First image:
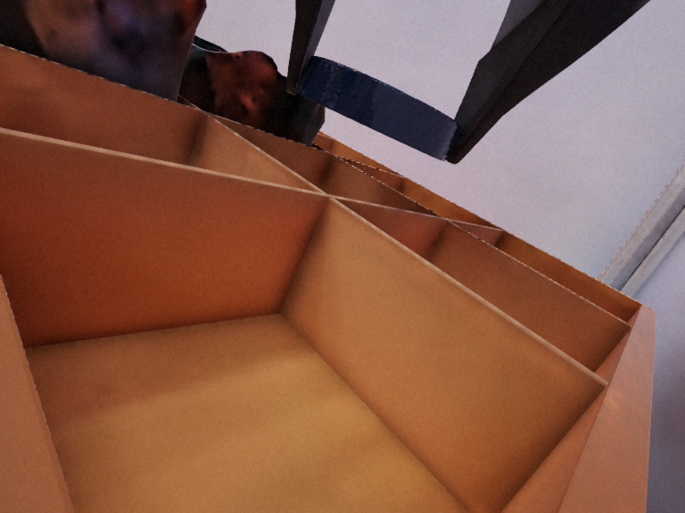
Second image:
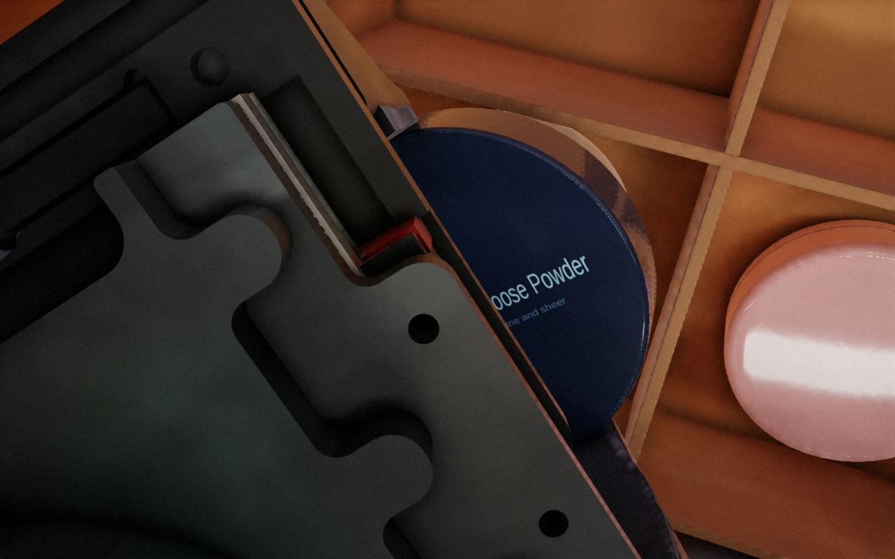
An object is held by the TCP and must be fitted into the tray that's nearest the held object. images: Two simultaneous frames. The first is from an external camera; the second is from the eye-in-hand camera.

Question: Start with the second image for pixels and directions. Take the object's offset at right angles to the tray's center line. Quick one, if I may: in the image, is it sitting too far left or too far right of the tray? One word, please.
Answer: right
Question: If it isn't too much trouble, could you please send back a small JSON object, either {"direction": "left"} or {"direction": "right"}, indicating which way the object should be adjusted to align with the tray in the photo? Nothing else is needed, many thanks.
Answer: {"direction": "left"}
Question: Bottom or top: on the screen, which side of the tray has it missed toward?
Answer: top
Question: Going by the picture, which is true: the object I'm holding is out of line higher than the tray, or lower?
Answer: higher
